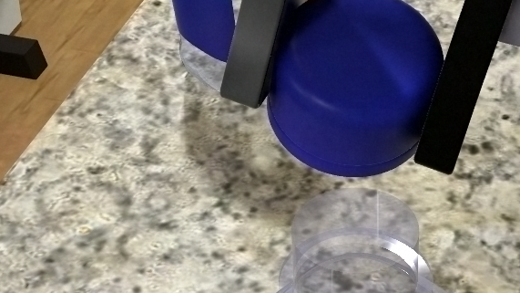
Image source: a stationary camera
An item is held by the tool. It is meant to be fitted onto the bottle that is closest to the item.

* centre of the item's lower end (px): [348, 107]
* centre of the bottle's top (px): [355, 227]
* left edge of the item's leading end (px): [265, 102]
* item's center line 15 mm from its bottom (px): [359, 58]
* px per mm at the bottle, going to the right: 5.0
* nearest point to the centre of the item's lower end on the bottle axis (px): [354, 111]
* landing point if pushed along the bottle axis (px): [349, 224]
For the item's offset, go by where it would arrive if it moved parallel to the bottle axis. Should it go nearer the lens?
Yes
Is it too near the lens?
No
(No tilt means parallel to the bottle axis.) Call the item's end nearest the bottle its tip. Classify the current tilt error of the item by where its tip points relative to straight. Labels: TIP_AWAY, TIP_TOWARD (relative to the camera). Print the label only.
TIP_AWAY
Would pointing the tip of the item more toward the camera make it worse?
No
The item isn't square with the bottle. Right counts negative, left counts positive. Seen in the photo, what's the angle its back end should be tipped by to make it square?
8°
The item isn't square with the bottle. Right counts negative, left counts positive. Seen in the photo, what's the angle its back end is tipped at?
-8°
